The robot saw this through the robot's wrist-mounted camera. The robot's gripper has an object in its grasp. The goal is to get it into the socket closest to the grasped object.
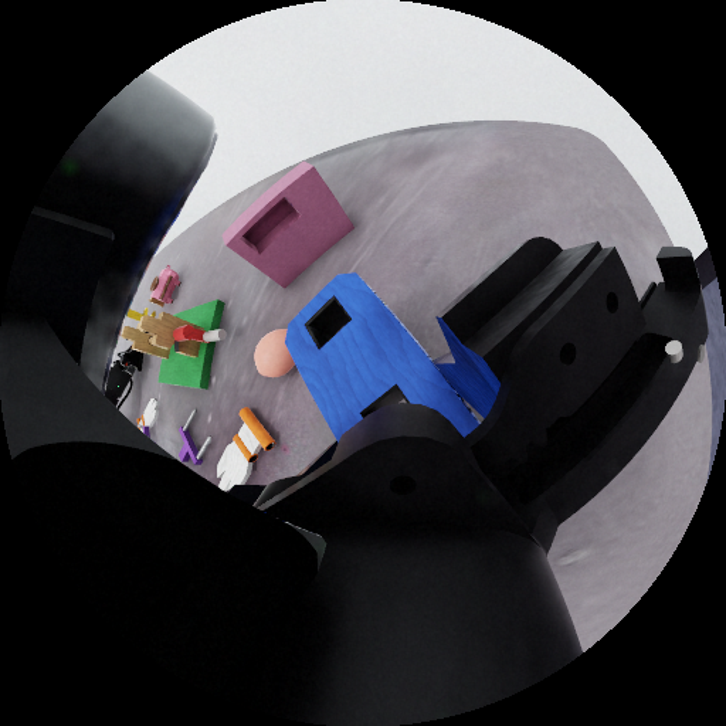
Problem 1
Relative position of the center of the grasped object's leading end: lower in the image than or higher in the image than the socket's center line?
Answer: Higher
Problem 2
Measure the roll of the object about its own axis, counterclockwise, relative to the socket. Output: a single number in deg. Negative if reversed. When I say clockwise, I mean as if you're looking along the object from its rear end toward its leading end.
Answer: 5
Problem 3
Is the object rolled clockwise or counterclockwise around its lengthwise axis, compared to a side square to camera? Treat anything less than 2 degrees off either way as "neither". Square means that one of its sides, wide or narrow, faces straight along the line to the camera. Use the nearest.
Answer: Counterclockwise
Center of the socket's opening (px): (271, 226)
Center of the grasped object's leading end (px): (325, 307)
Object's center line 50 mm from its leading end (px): (369, 372)
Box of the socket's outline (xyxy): [239, 196, 301, 254]
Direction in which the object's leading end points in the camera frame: [-0.52, -0.75, 0.40]
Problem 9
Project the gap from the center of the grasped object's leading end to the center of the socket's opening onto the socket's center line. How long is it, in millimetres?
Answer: Hard to tell at this size: roughly 132 to 159 mm. A closer look would help.
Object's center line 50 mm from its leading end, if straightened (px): (371, 371)
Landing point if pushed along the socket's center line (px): (264, 222)
